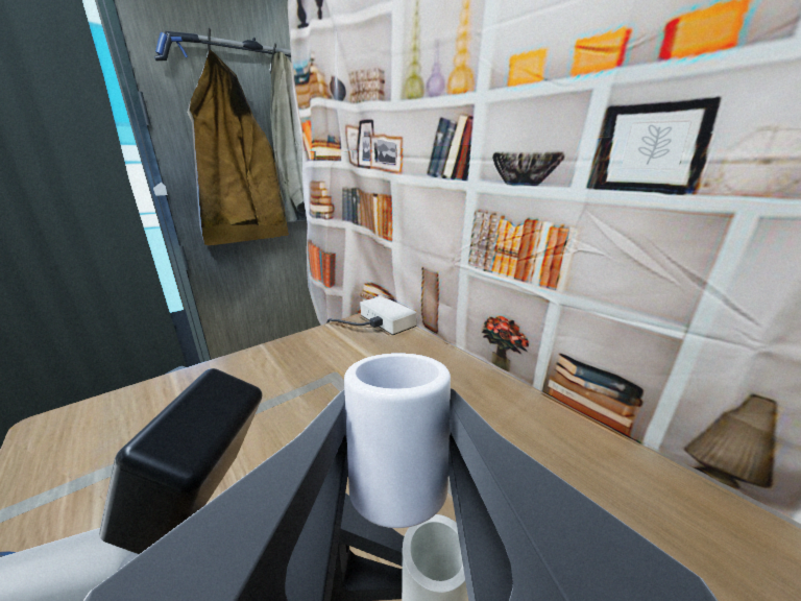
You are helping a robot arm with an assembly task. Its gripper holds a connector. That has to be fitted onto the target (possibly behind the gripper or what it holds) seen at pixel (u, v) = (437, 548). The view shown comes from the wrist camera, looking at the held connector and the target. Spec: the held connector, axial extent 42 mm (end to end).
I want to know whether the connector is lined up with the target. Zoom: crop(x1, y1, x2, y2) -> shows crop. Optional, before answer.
crop(220, 251, 570, 601)
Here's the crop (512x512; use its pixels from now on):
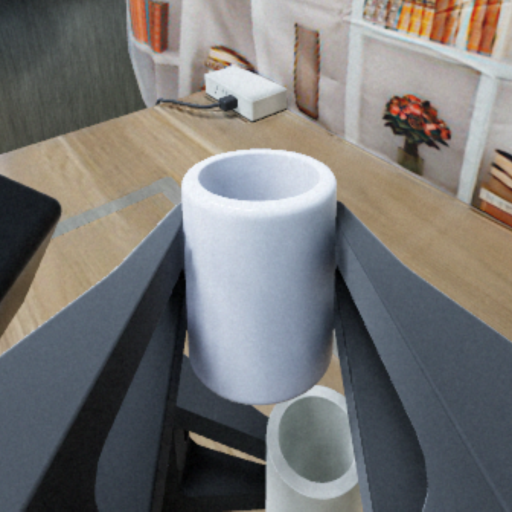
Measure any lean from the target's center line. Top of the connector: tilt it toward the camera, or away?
Toward
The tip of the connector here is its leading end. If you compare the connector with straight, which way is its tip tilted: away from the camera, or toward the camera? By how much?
Toward the camera, 12 degrees
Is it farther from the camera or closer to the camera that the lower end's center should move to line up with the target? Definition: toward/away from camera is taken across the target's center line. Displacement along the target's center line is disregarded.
Closer
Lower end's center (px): (260, 345)
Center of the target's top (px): (317, 435)
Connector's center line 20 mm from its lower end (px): (260, 266)
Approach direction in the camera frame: [0.00, 0.92, 0.38]
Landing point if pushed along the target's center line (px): (261, 426)
